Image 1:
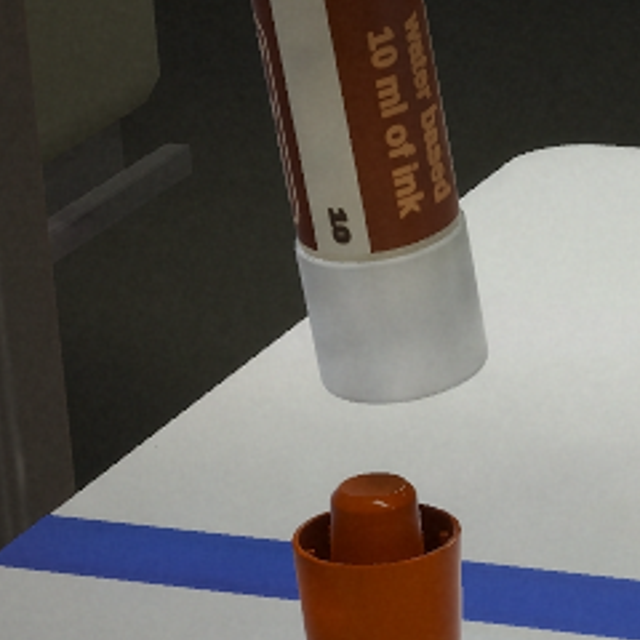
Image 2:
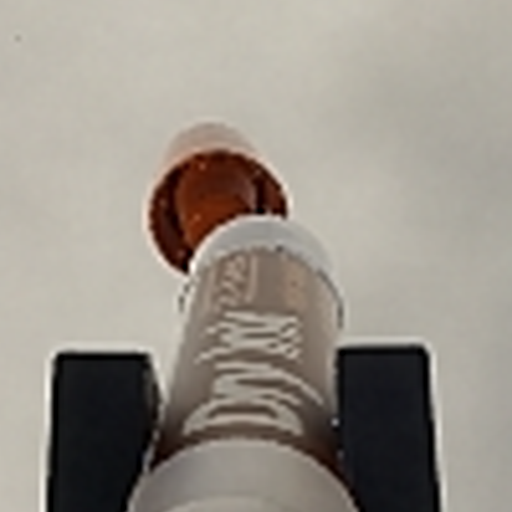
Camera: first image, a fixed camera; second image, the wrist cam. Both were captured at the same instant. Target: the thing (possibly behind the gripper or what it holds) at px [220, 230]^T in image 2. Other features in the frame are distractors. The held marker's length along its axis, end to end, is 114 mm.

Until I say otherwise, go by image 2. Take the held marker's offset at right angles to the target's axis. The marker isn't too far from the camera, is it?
Yes, it is.
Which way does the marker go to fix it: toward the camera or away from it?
Toward the camera, 4.5 mm.
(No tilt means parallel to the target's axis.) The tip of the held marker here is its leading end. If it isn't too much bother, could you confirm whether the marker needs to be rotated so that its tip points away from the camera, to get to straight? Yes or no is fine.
No
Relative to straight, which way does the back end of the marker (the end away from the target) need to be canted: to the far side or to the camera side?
Far side
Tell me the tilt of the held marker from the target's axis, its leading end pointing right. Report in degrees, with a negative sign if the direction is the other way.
+4
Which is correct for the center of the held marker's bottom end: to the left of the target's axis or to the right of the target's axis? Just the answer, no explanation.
right
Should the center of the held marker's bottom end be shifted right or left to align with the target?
left
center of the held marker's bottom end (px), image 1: [405, 366]
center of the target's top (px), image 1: [372, 485]
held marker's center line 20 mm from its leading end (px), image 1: [373, 194]
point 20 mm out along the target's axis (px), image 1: [358, 306]
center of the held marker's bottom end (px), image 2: [263, 287]
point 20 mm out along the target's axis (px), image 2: [229, 280]
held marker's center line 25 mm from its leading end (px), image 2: [258, 342]
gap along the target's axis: 11.5 mm
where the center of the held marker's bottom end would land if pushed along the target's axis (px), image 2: [256, 258]
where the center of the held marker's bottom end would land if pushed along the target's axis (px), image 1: [412, 468]
